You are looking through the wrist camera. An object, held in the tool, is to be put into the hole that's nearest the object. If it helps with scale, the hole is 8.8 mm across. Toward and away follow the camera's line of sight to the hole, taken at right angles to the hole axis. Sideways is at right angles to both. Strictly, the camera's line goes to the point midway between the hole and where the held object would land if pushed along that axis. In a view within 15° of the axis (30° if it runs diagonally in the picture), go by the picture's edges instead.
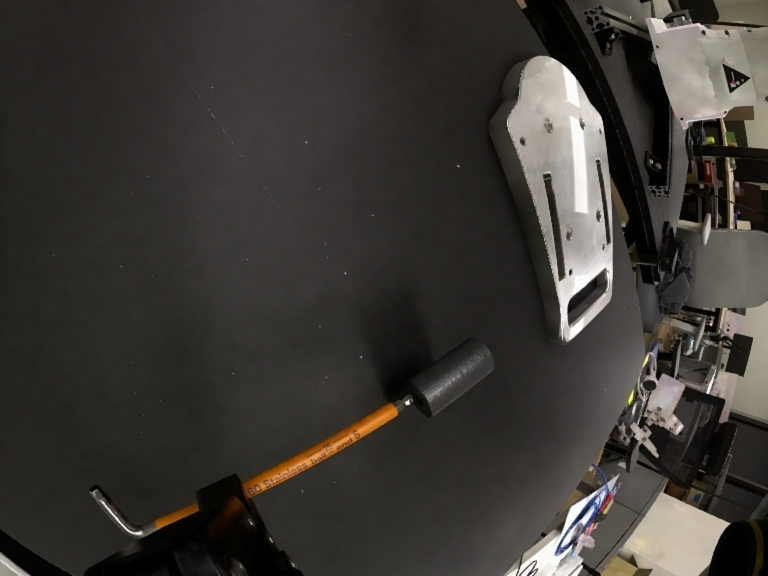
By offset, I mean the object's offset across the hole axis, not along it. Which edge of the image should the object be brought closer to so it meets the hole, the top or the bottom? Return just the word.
bottom

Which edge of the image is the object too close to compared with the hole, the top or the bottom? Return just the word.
top

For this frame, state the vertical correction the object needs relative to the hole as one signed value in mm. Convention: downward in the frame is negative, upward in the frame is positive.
-3 mm

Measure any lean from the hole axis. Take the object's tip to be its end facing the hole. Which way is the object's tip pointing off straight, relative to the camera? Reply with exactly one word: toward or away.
away

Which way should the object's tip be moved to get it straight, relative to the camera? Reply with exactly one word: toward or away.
toward

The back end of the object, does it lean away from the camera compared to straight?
No
